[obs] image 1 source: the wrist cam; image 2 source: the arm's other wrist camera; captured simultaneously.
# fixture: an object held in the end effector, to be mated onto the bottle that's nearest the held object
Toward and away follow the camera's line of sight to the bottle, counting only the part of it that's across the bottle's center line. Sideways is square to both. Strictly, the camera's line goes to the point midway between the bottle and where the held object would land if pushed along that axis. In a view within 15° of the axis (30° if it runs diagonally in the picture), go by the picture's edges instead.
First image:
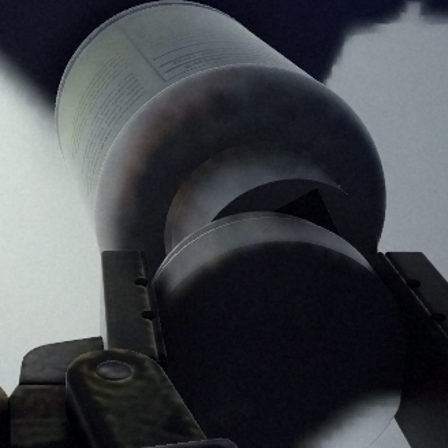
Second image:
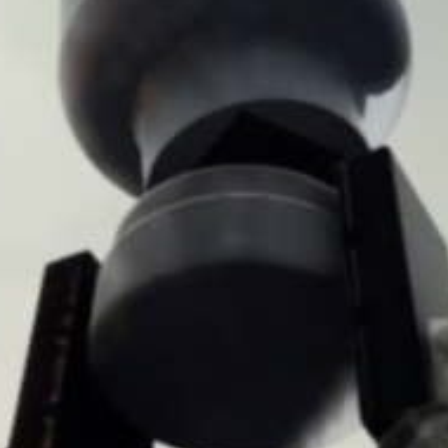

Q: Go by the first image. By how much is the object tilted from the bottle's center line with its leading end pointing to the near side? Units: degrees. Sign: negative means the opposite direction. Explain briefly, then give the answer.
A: If it were straight, the object would be seen about 33° from end-on
It's seen about 27° from end-on
Its rear end leans 33 - 27 = 6° to the near side, so its leading end points to the far side
Final answer: -6

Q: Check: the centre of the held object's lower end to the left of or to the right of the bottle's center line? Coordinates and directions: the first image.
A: left

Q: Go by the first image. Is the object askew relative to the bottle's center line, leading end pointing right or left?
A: right

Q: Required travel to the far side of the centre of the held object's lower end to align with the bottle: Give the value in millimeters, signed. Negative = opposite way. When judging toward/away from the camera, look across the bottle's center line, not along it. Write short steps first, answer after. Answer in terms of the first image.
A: The first image: leading end at (256, 317), bottle at (285, 268)
The second image: leading end at (244, 262), bottle at (260, 189)
Let g be the gap along the axis, d the offset away from the first image's camera, and s the offset to the right in the first image
s ≈ -8.4 mm
In the first image it looks 3.5 mm out along the axis: 0.53 g + 0.85 d + 0.04 s = 3.5
In the second image it looks -4.3 mm across the axis (right is positive): 0.79 d + 0.61 s = -4.3
Solving: g = 5.6 mm, d = 1.0 mm
Final answer: -1.0
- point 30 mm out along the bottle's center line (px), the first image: (357, 363)
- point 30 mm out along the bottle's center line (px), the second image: (300, 377)
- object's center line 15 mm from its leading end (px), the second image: (244, 356)
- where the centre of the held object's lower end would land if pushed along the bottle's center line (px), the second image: (238, 232)
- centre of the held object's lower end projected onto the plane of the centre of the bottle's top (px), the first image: (246, 301)
